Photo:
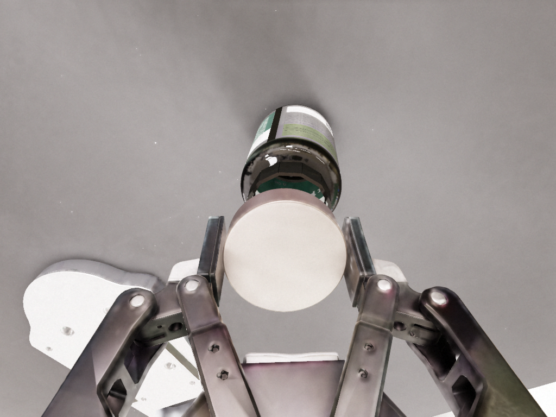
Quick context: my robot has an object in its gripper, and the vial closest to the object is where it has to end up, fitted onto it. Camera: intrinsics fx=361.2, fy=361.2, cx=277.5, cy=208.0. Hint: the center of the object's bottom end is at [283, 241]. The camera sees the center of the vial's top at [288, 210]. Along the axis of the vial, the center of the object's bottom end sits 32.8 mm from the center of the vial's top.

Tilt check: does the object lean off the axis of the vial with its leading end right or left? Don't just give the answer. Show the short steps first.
Leading end at [283, 241]
10 mm back along its center line: [284, 251]
If it were straight, that would be at [282, 254]
The difference has a component of 1.7 px right
At about 2.2 px/mm, that's 1.7 / 2.2 = 0.8 mm
Its rear end leans asin(0.8 / 10) = 5° that way, so its leading end points left
So: left

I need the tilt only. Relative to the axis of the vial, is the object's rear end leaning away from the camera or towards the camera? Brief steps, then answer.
If it were straight, the object would be seen about 36° from end-on
It's seen about 26° from end-on
Its rear end leans 36 - 26 = 10° towards the camera, so its leading end points away from the camera
So: towards
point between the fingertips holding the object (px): [283, 226]
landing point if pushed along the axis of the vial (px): [287, 207]
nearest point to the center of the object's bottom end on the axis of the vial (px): [285, 245]
